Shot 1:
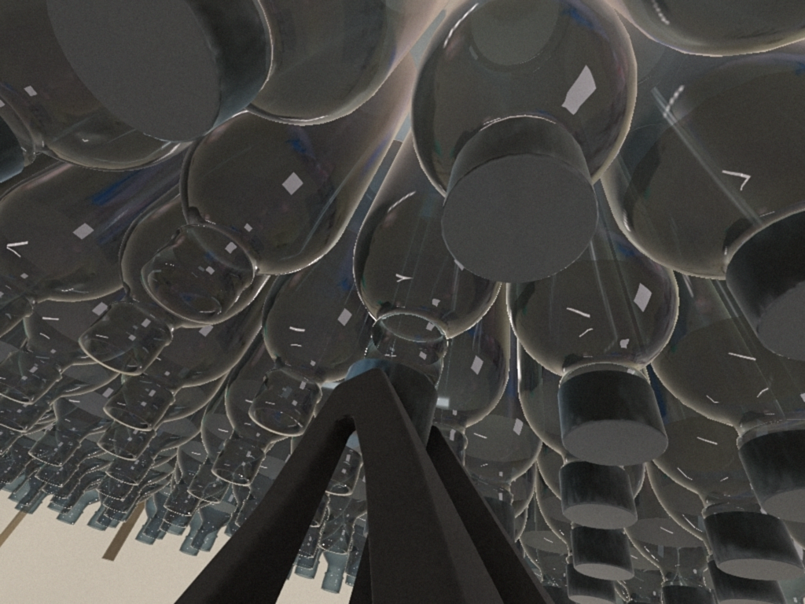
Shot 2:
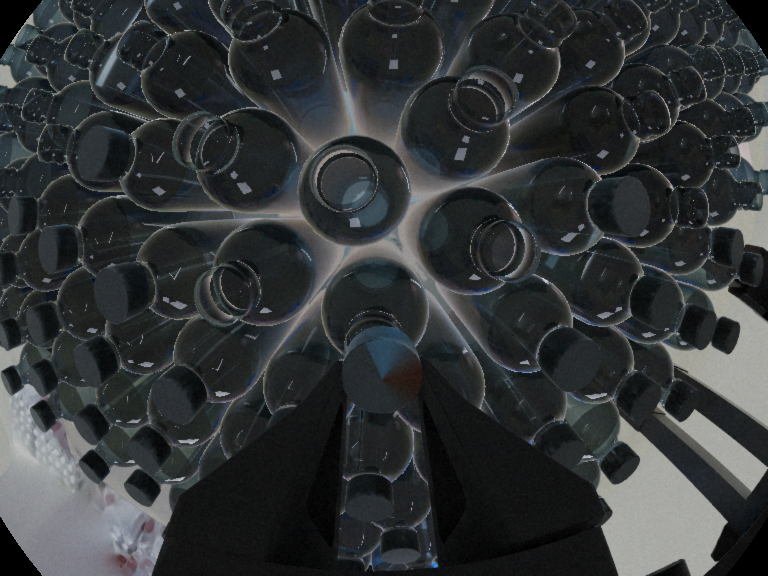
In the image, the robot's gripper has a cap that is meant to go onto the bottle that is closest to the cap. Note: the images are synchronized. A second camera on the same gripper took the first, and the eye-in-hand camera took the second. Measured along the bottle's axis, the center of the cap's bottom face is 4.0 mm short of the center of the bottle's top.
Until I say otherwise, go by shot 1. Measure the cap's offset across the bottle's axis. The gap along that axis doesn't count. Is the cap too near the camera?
Yes
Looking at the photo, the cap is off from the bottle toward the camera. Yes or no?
Yes
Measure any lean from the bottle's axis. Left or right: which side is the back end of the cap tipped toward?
Left
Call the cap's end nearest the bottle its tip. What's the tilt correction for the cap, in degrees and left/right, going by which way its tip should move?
4° left
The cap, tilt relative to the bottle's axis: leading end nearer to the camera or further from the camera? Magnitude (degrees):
nearer, 4°
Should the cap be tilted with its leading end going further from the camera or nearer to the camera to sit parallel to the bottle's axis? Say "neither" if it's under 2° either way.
further
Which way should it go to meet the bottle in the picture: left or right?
Right
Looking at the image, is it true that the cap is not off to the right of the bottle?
Yes
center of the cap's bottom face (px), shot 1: (392, 386)
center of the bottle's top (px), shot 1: (398, 381)
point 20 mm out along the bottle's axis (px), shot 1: (383, 442)
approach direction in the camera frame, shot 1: [0.20, -0.69, 0.69]
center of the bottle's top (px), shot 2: (374, 355)
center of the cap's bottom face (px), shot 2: (381, 360)
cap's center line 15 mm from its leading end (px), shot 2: (381, 376)
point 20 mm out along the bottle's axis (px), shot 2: (373, 380)
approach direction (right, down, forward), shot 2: [-0.02, -0.23, 0.97]
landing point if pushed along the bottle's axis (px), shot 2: (381, 356)
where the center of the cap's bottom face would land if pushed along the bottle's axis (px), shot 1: (395, 375)
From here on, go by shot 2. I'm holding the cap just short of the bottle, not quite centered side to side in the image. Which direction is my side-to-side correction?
Leftward.
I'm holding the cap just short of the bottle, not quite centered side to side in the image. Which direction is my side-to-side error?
Rightward.
